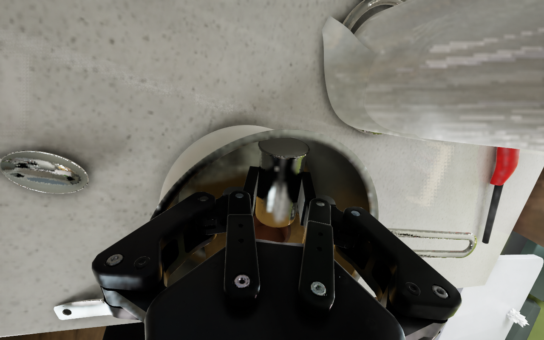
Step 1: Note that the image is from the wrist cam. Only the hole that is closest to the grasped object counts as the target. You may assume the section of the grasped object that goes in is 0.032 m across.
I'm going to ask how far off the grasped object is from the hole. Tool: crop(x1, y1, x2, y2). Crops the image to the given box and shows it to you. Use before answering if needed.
crop(180, 120, 370, 310)
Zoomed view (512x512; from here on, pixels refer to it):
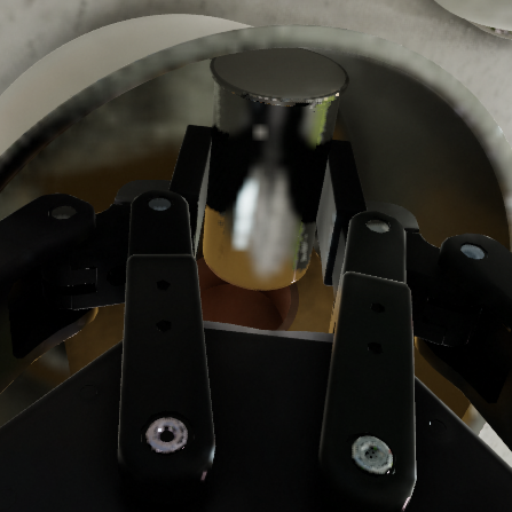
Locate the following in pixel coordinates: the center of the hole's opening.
[235, 293]
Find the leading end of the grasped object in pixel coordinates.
[256, 254]
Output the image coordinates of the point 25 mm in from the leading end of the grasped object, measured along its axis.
[265, 185]
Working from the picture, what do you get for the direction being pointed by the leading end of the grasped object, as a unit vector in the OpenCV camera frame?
[-0.09, 0.87, 0.49]
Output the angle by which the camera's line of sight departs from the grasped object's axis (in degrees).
49.9
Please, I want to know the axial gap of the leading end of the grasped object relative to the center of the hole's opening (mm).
8.9
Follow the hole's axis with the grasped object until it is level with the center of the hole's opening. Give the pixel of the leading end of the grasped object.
[253, 272]
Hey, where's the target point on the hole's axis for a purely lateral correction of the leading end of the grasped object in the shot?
[237, 275]
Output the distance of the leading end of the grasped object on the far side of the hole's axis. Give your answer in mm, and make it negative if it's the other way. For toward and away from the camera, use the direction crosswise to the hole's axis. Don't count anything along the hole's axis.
8.3
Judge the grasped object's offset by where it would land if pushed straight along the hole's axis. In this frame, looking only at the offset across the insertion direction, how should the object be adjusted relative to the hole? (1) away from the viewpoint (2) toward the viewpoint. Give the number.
2
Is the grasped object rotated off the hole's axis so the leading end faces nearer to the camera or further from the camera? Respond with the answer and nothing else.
Nearer
